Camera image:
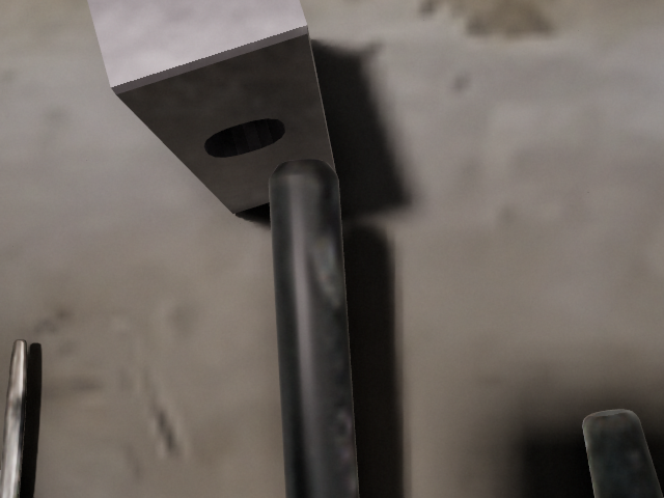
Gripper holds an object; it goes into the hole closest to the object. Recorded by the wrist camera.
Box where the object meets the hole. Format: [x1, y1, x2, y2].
[120, 30, 500, 410]
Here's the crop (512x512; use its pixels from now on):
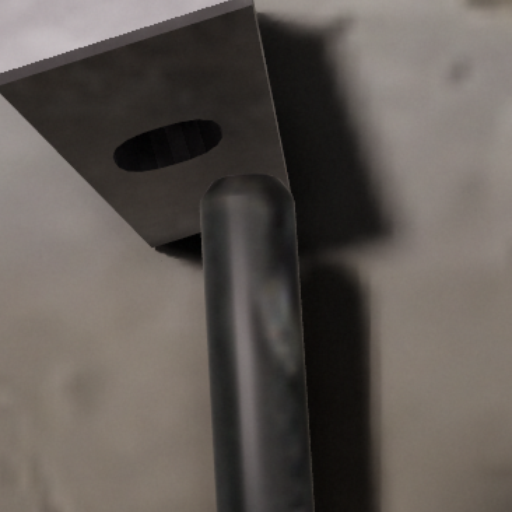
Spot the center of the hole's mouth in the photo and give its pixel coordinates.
(168, 146)
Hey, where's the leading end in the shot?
(245, 180)
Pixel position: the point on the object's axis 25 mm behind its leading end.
(261, 452)
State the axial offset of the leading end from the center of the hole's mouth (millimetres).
4.4 mm
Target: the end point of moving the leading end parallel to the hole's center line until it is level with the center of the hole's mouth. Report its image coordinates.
(232, 137)
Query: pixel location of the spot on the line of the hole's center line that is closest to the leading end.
(181, 191)
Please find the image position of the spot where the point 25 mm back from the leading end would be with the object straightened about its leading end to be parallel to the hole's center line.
(327, 440)
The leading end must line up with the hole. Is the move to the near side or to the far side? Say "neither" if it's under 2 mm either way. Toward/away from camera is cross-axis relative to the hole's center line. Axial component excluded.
near side
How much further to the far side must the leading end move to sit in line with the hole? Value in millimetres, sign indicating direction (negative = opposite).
-2.4
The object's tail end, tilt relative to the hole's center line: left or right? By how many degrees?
left, 14°
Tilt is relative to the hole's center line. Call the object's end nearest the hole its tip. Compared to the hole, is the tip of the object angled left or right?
Right.
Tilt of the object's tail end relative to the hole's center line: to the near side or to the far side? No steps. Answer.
far side
